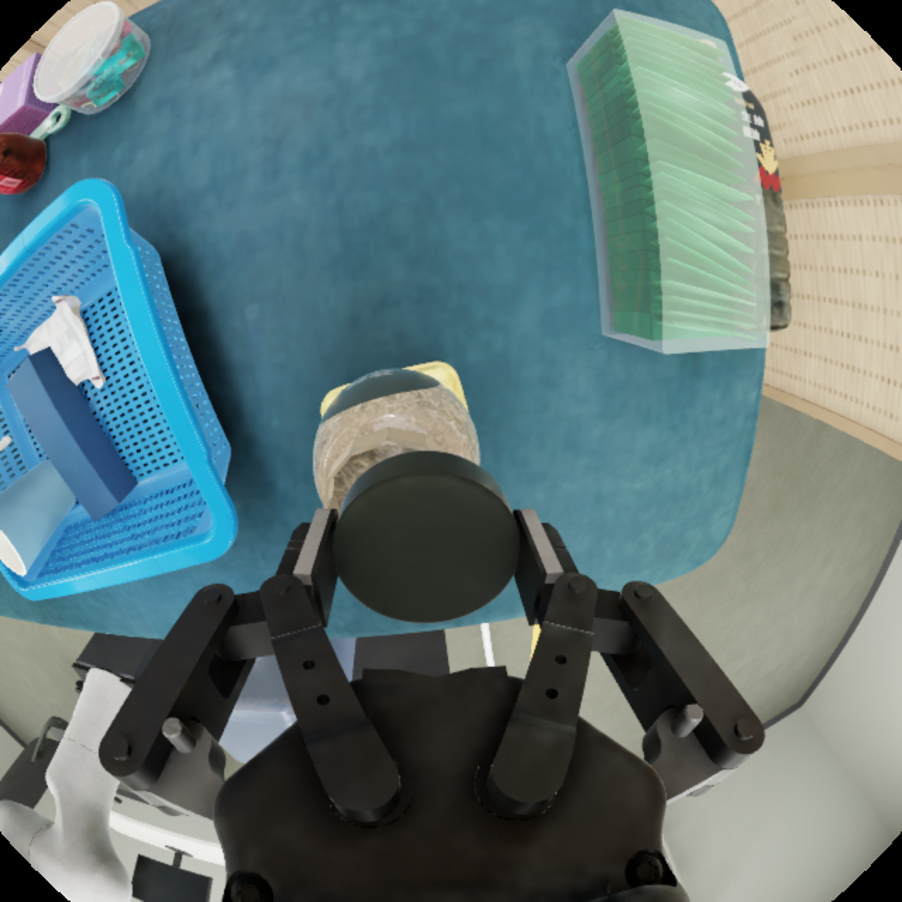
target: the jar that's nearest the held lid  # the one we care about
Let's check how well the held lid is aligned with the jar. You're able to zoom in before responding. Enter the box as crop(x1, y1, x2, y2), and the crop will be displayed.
crop(260, 340, 600, 680)
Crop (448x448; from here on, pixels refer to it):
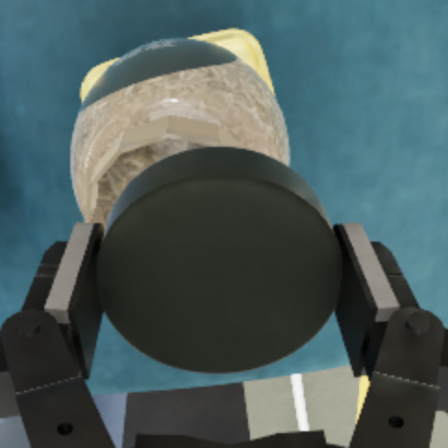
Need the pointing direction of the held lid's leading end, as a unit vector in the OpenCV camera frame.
[-0.08, -0.39, 0.92]
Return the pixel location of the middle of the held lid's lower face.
(218, 248)
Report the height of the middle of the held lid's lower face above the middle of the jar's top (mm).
11.6
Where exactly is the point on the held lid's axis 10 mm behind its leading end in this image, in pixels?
(219, 269)
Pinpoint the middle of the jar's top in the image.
(176, 222)
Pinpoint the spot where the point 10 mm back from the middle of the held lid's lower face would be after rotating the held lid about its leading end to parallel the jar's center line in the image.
(219, 268)
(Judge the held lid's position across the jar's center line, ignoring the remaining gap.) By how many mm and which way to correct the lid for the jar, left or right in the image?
11.7 mm left
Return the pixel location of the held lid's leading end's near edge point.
(218, 144)
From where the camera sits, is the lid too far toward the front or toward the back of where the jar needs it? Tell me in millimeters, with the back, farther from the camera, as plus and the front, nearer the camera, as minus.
+1.8 mm
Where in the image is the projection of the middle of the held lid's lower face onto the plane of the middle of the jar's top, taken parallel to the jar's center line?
(216, 227)
